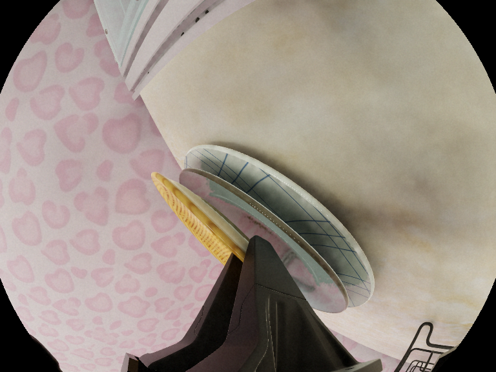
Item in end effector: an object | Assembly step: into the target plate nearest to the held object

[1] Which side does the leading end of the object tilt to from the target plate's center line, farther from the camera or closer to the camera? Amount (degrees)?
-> 0 deg
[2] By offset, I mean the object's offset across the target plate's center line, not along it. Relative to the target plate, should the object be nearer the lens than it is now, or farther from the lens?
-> Farther
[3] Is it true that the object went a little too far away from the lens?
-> No
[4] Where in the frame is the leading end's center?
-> (229, 238)
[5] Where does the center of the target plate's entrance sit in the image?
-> (251, 255)
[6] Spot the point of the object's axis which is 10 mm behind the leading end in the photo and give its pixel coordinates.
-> (222, 246)
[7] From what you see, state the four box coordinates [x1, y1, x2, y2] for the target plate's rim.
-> [182, 174, 342, 311]
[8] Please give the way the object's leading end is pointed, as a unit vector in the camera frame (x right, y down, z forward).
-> [0.66, -0.62, 0.43]
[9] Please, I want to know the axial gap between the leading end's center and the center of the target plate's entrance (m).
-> 0.0069
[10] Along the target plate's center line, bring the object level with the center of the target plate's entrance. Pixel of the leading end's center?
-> (234, 233)
